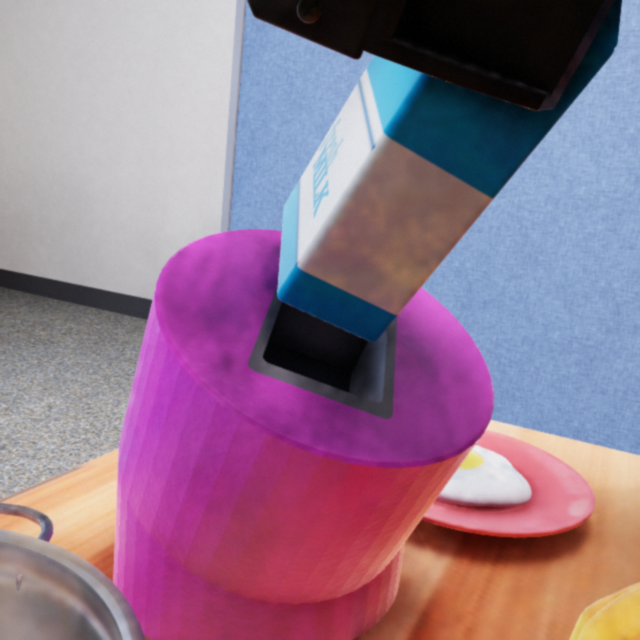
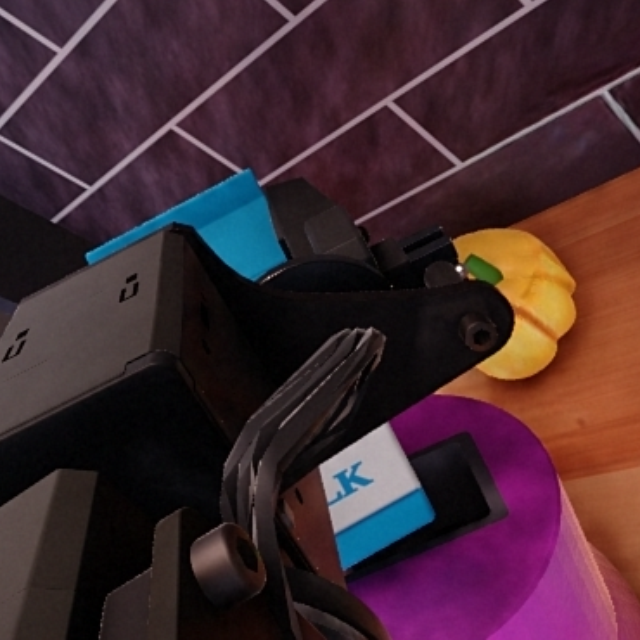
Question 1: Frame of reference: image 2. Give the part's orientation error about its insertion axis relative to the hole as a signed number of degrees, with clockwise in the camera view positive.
-9°
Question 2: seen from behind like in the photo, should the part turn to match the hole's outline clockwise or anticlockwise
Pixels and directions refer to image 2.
clockwise
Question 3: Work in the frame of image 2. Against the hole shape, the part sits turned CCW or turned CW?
CCW
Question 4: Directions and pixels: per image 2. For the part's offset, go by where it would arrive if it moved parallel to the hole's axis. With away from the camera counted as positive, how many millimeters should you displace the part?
3.0 mm
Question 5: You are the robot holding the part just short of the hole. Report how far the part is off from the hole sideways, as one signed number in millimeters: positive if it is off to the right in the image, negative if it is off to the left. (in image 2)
-14.3 mm
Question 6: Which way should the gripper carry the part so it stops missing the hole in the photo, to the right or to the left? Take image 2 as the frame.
It should carry it to the right.
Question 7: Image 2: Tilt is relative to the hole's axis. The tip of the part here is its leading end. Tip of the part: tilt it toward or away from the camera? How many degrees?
Away, 10°
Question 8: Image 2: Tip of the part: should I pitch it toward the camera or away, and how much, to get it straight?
Away, 10°
